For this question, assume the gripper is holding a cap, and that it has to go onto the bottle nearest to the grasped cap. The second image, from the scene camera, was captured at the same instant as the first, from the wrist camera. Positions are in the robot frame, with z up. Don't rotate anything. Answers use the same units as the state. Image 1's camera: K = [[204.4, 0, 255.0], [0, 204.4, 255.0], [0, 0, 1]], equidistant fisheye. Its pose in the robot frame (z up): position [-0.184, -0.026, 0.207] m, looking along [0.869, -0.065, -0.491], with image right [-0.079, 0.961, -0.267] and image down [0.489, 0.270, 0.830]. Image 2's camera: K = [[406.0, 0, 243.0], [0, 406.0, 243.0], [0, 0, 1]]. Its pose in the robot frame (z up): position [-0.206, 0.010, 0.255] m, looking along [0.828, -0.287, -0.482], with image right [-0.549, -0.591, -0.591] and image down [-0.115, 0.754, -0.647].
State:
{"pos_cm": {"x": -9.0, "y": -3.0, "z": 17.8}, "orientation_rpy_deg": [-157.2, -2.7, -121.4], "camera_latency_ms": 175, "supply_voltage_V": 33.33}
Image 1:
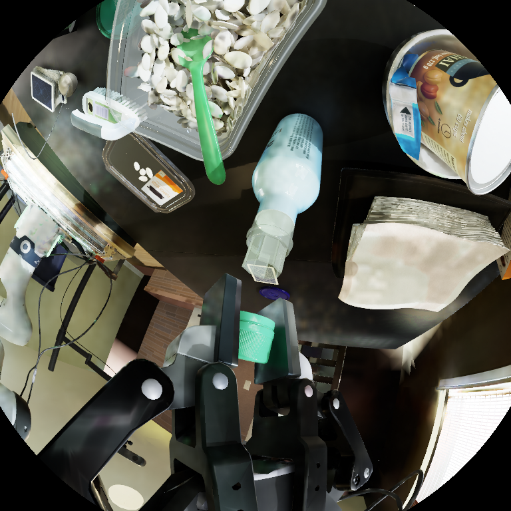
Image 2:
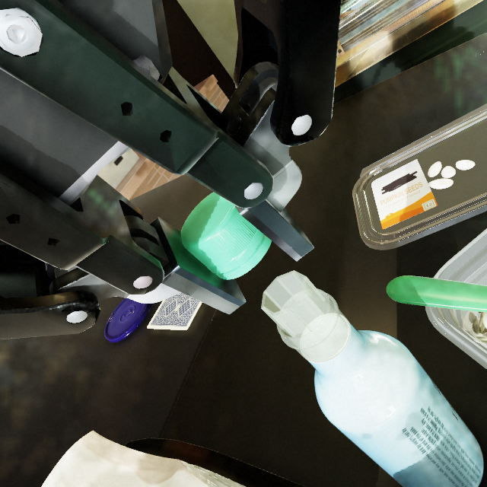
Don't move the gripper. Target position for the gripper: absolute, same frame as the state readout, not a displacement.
{"x": -9.0, "y": -3.0, "z": 17.8}
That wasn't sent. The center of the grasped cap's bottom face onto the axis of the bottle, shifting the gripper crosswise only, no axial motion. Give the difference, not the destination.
{"x": 0.2, "y": 0.0, "z": 0.0}
